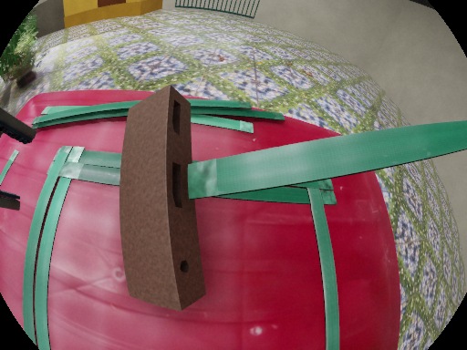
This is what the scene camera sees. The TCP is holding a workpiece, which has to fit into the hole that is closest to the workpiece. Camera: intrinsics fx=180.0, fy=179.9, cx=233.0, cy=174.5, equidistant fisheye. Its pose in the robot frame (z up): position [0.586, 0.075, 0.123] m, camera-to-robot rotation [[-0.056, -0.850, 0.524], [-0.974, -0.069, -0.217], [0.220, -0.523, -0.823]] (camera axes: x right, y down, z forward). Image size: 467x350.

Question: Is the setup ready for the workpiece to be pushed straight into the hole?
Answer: No. Tilt the workpiece's tail end 3° toward the top of the picture, pivoting on its leading end. Then guide it straight in.
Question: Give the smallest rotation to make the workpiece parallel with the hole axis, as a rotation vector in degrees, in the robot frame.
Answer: [-2, 1, 1]
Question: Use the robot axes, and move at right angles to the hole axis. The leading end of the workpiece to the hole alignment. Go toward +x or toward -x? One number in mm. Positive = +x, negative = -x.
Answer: -0.2
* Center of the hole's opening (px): (176, 184)
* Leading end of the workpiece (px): (188, 181)
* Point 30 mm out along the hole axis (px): (239, 170)
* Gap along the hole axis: 6.6 mm
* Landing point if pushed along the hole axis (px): (176, 184)
